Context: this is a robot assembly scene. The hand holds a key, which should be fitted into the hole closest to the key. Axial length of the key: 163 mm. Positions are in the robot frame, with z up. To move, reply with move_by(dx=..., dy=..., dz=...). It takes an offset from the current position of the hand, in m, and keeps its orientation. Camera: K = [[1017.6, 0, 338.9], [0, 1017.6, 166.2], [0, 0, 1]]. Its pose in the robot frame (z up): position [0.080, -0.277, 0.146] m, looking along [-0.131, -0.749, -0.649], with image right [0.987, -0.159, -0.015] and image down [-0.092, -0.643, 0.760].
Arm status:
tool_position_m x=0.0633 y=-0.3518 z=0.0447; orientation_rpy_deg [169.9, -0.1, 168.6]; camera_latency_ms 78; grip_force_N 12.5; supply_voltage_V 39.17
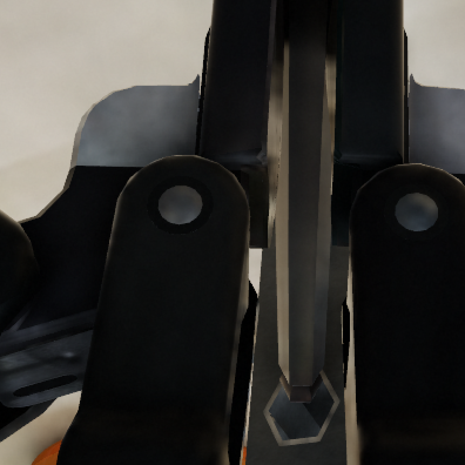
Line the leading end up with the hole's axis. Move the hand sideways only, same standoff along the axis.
move_by(dx=-0.0002, dy=0.0000, dz=0.0036)
